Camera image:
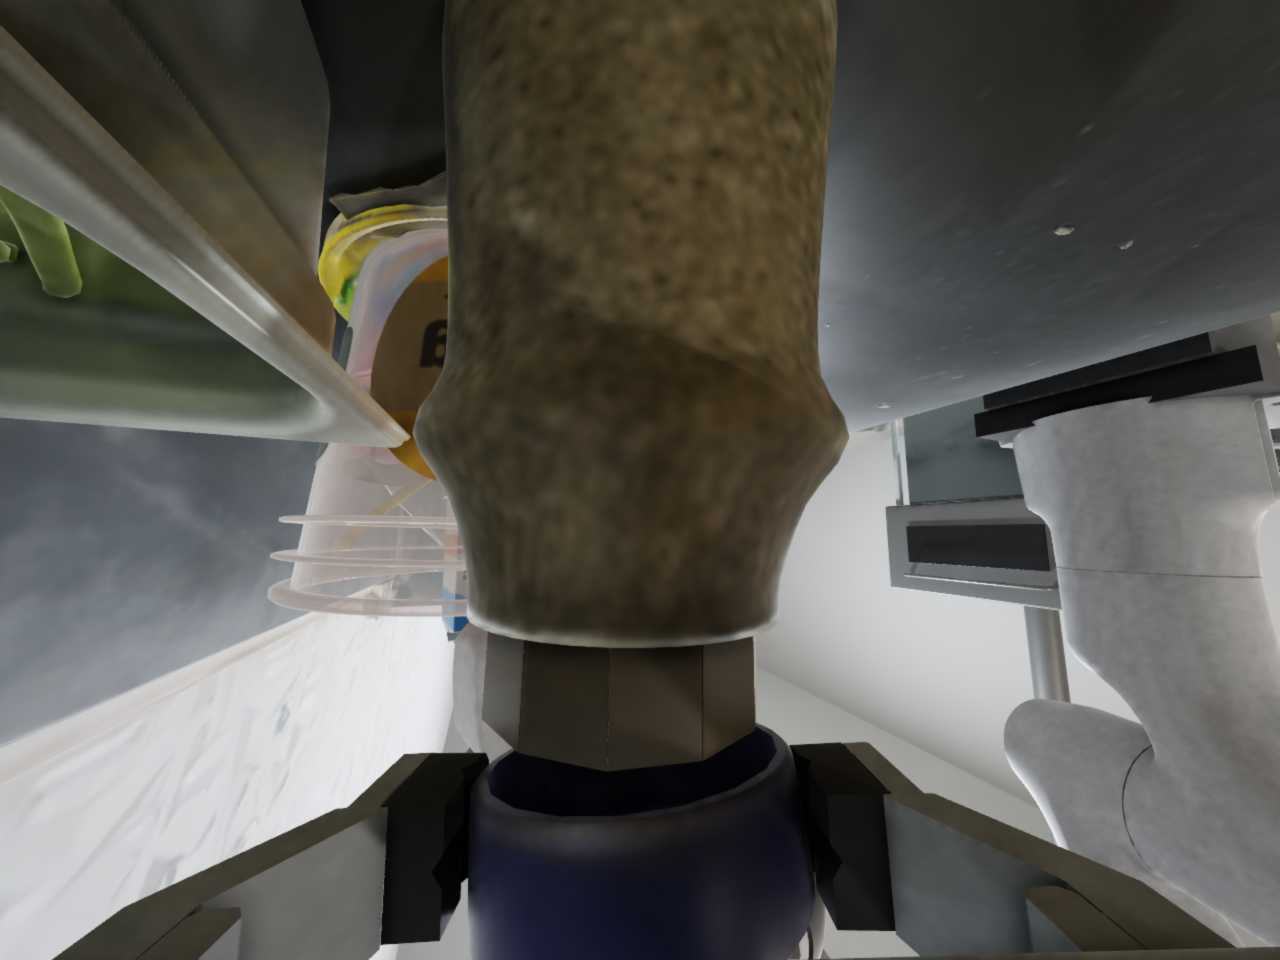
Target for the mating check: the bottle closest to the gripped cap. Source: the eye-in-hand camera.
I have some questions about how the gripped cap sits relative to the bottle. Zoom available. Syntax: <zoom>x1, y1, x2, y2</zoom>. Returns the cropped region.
<zoom>350, 460, 850, 960</zoom>
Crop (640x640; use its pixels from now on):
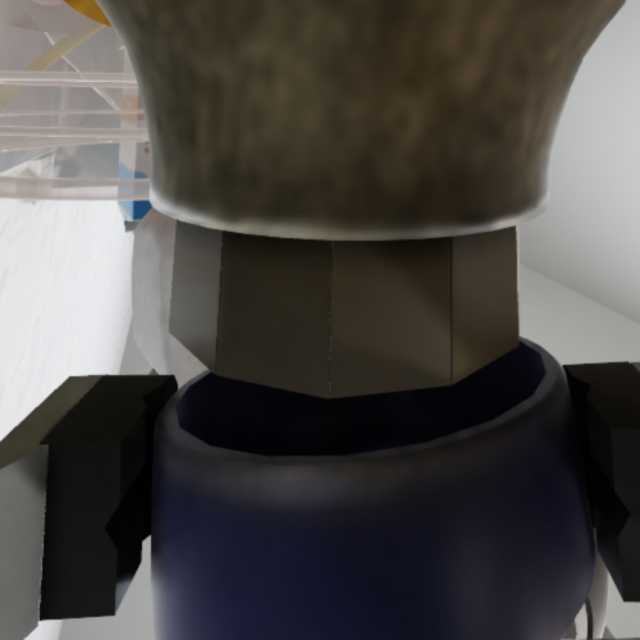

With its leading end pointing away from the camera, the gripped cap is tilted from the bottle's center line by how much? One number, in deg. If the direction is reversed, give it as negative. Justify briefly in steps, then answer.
Leading end at [363, 370]
20 mm back along its center line: [376, 542]
If it were straight, that would be at [360, 522]
The difference has a component of 23.9 px toward the camera
At about 6.14 px/mm, that's 23.9 / 6.14 = 3.9 mm
Its back end leans asin(3.9 / 20) = 11° that way, so its leading end points away from the camera
So: 11

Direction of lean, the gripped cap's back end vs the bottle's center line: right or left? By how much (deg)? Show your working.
Leading end at [363, 370]
20 mm back along its center line: [376, 542]
If it were straight, that would be at [360, 522]
The difference has a component of 15.6 px right
At about 7.18 px/mm, that's 15.6 / 7.18 = 2.2 mm
Its back end leans asin(2.2 / 20) = 6° that way, so its leading end points left
So: right, 6 deg

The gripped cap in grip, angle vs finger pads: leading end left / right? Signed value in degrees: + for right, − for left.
-4

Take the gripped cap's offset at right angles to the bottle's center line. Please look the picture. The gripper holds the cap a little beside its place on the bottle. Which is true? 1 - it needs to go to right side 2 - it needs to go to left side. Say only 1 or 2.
2

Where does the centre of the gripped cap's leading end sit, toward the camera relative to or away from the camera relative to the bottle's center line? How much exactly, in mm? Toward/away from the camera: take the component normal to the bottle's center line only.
away, 0.1 mm

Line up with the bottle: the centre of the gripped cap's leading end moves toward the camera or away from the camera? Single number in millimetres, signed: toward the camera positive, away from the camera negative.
0.1

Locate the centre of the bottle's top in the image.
[350, 298]

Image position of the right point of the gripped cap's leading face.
[551, 348]

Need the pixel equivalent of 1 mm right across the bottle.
6.6
